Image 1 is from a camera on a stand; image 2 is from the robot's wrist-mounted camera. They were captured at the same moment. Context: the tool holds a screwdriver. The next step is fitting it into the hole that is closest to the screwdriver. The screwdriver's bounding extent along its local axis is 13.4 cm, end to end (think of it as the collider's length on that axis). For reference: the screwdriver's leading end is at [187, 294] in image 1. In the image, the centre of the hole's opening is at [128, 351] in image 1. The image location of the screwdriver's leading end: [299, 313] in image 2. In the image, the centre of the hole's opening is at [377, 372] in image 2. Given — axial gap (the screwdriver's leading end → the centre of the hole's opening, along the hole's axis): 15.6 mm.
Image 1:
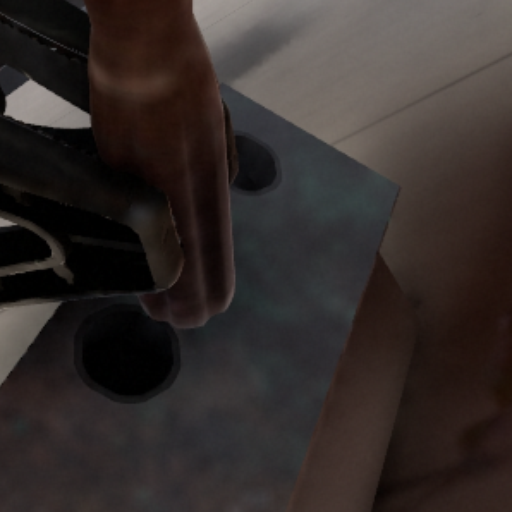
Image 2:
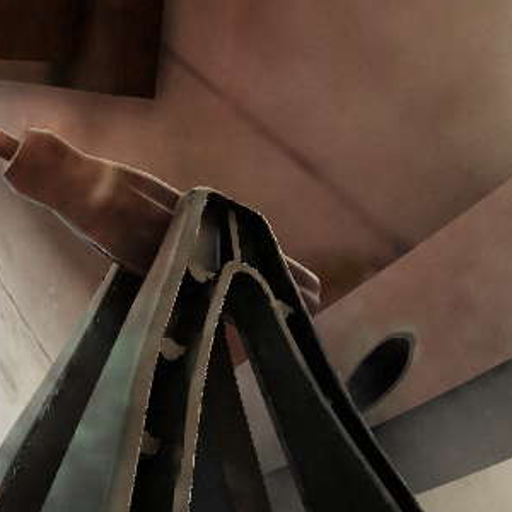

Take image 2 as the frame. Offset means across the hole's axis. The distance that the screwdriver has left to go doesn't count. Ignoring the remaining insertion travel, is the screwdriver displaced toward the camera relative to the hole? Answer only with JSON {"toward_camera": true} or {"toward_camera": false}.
{"toward_camera": false}
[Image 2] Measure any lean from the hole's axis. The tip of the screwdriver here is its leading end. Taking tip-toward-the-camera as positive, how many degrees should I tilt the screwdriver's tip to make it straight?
19 degrees
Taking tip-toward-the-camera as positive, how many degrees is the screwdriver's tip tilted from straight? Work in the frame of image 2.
-19 degrees
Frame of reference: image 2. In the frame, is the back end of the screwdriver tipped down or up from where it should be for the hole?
down
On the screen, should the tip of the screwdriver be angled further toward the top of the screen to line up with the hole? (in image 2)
No
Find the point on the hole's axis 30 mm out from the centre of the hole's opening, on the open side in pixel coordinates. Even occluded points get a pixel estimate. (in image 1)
[174, 251]
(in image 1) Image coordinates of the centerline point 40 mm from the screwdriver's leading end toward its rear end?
[151, 71]
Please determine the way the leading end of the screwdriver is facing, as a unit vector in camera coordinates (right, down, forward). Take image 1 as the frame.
[0.00, 0.58, 0.81]
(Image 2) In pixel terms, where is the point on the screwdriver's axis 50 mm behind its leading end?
[44, 169]
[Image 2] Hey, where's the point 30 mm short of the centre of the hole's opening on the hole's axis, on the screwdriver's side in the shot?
[246, 261]
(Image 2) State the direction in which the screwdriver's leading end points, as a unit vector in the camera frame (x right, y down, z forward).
[0.78, 0.46, 0.42]
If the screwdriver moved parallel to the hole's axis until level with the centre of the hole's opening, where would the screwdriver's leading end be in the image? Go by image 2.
[362, 366]
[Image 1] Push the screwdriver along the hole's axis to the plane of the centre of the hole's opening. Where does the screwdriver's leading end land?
[162, 340]
